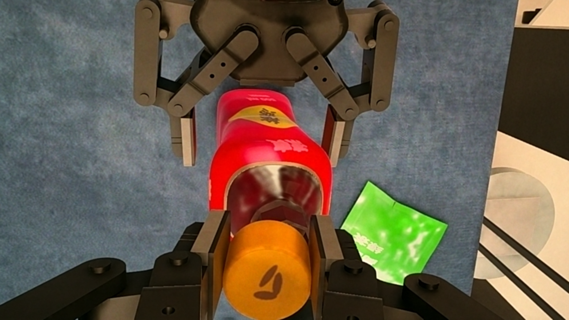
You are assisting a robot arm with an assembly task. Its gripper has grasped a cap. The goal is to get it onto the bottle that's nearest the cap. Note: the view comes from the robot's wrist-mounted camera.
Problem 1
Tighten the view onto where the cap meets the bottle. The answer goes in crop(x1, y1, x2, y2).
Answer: crop(170, 160, 330, 320)
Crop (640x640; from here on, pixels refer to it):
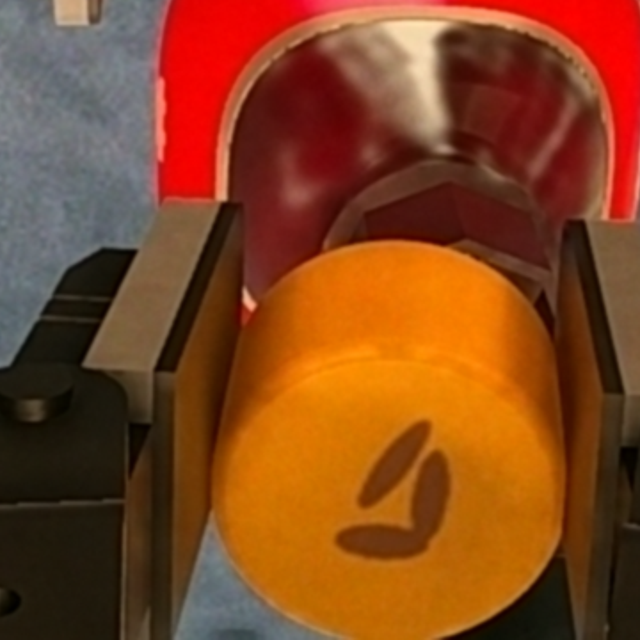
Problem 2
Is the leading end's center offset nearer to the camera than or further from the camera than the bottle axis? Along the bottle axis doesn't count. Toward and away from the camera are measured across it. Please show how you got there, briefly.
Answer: Leading end at [395, 386], bottle at [458, 353]
Gap along the axis ≈ 12.9 mm
Pushed straight on, it lands at [383, 318]
Its miss has a component of 50.2 px nearer to the camera
Scale that way ≈ 8.84 px/mm
Offset = 50.2 / 8.84 = 5.7 mm
Final answer: Nearer
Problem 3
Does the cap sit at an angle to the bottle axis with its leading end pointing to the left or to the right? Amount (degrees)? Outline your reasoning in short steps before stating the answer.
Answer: Leading end at [395, 386]
10 mm back along its center line: [391, 448]
If it were straight, that would be at [405, 446]
The difference has a component of 13.9 px to the left
At about 11.56 px/mm, that's 13.9 / 11.56 = 1.2 mm
Its back end leans asin(1.2 / 10) = 7° that way, so its leading end points to the right
Final answer: 7° right
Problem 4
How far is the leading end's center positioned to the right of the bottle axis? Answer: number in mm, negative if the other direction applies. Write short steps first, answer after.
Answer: Leading end at [395, 386], bottle at [458, 353]
Gap along the axis ≈ 12.9 mm
Pushed straight on, it lands at [383, 318]
Its miss has a component of 66.8 px to the left
Scale that way ≈ 10.03 px/mm
Offset = 66.8 / 10.03 = 6.7 mm
Final answer: -6.7
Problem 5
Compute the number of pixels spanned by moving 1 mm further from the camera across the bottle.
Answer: 8.7
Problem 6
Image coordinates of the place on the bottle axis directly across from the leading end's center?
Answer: [476, 422]
